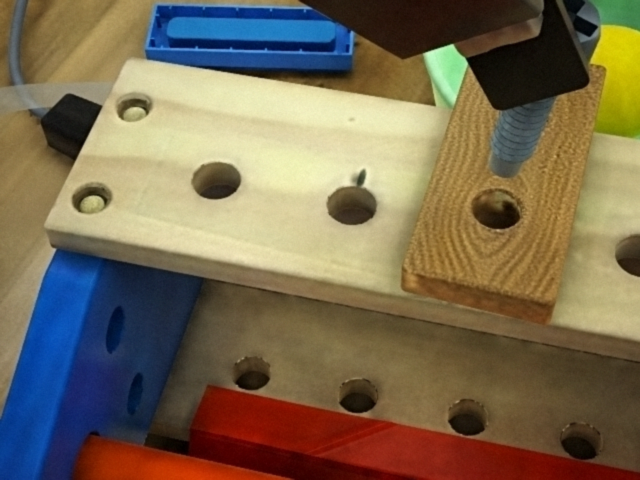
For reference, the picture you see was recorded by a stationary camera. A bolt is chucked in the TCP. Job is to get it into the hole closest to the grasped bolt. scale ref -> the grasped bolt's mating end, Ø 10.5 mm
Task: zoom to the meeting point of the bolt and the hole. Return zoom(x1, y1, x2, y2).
zoom(390, 140, 580, 330)
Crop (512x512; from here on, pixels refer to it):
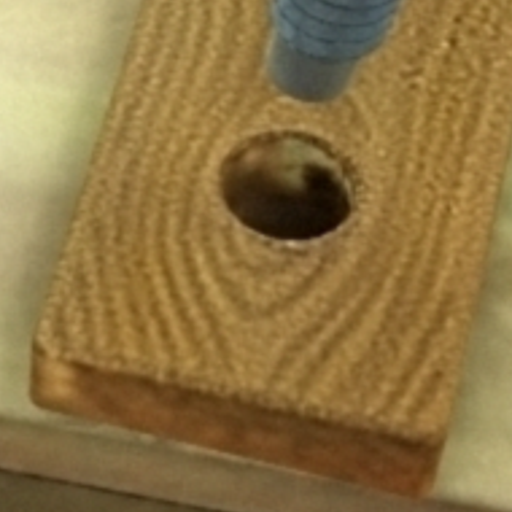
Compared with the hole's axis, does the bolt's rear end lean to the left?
no
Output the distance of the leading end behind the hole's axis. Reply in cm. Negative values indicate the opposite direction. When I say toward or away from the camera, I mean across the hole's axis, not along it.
-0.01
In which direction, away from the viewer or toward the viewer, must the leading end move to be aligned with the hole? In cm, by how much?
0.01 cm away
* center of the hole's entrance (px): [289, 185]
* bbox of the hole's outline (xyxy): [223, 134, 356, 238]
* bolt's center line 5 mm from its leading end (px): [320, 37]
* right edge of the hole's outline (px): [356, 196]
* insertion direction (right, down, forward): [0.02, 0.60, 0.80]
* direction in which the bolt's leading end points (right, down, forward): [-0.11, 0.57, 0.81]
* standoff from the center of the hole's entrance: 1.74 cm
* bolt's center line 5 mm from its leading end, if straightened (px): [313, 36]
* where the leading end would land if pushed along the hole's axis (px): [287, 185]
